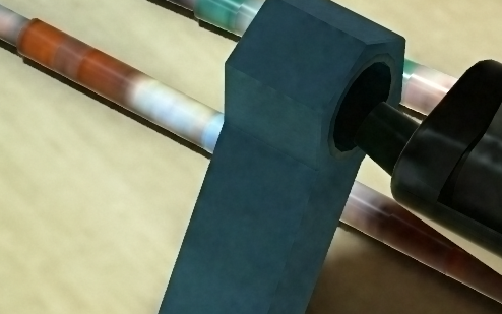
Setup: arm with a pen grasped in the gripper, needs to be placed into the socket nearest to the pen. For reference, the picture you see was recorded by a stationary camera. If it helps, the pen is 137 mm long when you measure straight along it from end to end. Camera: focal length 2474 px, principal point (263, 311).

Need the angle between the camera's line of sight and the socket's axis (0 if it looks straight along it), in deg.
66°
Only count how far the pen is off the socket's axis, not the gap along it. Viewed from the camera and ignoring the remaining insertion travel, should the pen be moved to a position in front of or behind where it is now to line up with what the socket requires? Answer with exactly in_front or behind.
in_front
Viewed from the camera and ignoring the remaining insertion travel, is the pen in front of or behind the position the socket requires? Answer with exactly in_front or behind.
behind
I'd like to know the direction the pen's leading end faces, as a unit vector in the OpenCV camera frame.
[-0.77, -0.60, 0.22]
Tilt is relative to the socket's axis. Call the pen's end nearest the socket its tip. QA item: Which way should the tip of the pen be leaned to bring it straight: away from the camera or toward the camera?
The tip should be leaned 11° away from the camera.
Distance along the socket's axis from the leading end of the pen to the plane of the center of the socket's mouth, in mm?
2 mm
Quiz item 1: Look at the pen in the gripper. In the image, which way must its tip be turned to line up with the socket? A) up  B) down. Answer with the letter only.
B
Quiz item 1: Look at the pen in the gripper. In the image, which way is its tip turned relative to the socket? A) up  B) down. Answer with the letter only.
A
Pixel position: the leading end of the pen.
(368, 121)
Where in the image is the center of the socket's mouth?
(362, 107)
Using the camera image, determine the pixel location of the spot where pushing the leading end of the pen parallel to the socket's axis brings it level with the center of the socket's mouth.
(359, 117)
